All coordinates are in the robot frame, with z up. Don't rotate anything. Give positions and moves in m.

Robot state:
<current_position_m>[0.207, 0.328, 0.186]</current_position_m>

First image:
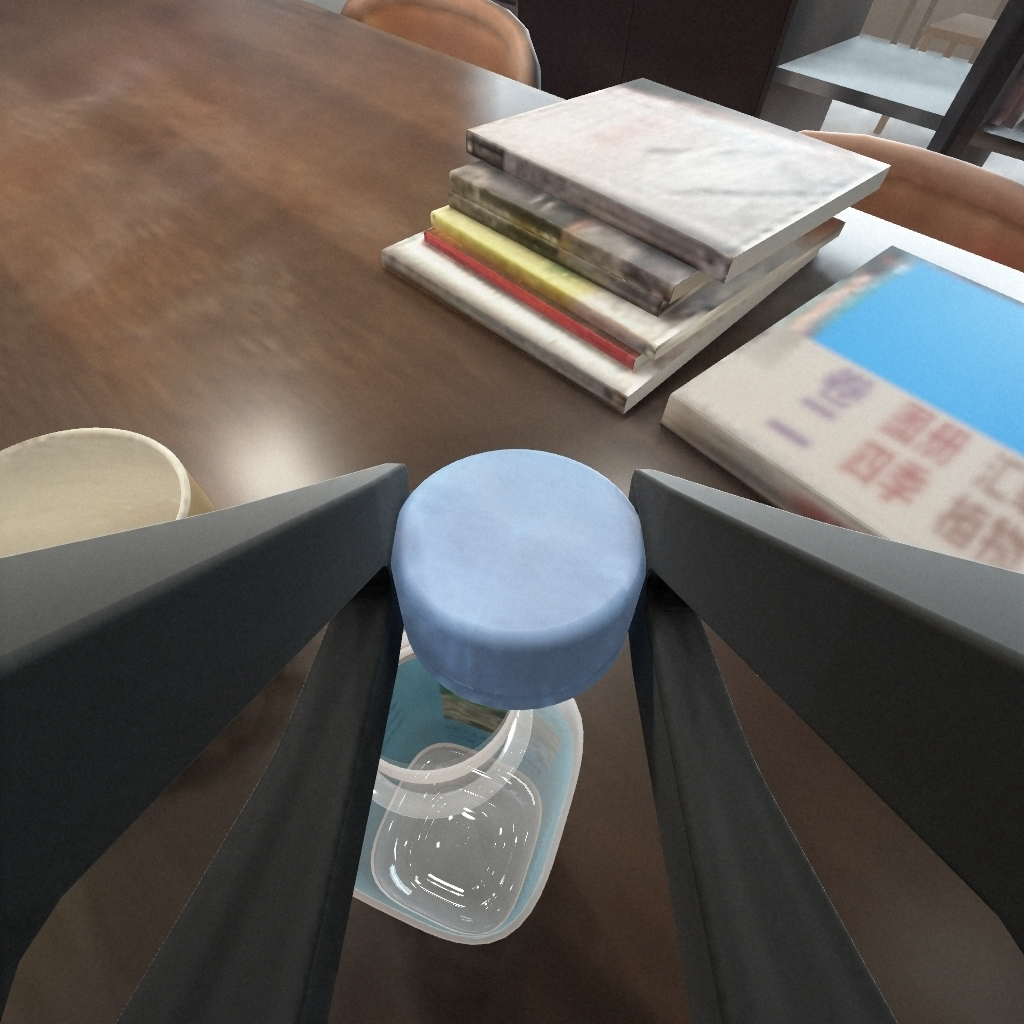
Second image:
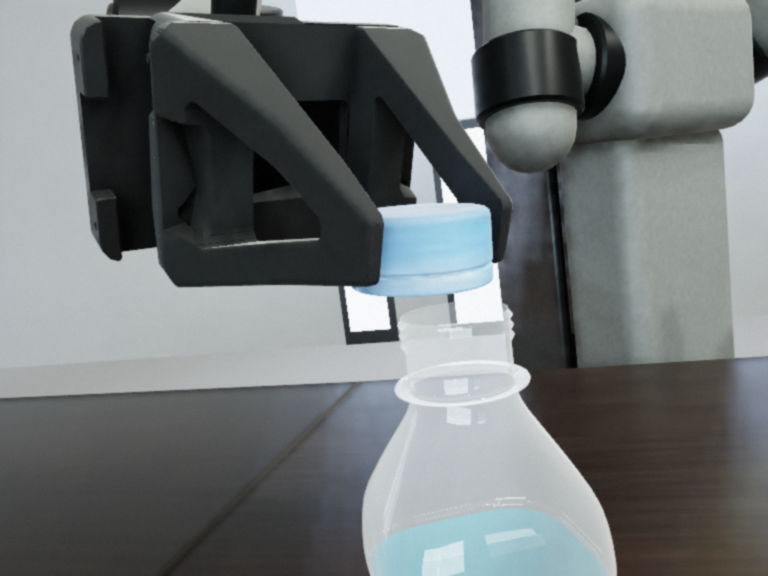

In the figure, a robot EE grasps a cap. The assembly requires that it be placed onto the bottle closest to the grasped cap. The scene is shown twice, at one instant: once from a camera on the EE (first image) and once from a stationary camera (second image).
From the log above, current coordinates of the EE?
[0.207, 0.328, 0.186]

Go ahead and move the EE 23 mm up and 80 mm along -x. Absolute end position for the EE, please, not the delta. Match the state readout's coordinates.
[0.127, 0.328, 0.209]
